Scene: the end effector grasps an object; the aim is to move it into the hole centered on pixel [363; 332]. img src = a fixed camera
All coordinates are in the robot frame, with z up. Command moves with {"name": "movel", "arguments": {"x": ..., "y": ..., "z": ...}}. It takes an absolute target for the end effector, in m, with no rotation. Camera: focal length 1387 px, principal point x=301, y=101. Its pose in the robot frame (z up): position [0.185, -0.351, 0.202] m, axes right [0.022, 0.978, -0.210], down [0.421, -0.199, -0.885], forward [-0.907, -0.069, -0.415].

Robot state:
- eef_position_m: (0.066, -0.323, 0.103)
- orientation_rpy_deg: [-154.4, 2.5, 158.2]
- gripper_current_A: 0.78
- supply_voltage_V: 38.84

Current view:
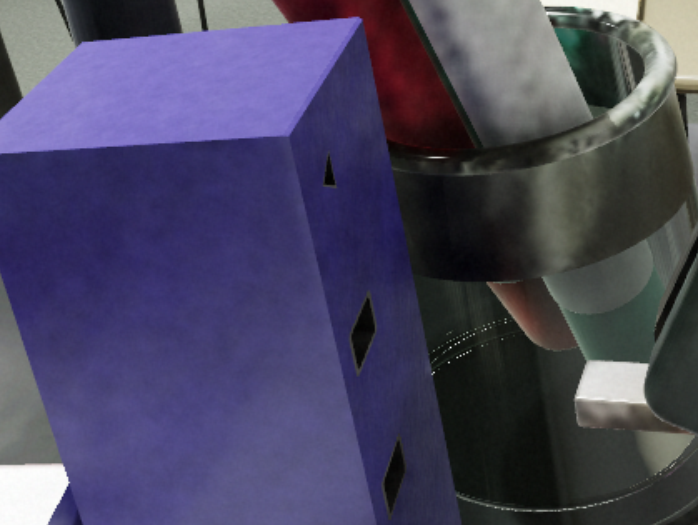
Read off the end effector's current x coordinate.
0.066 m

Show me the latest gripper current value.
0.78 A
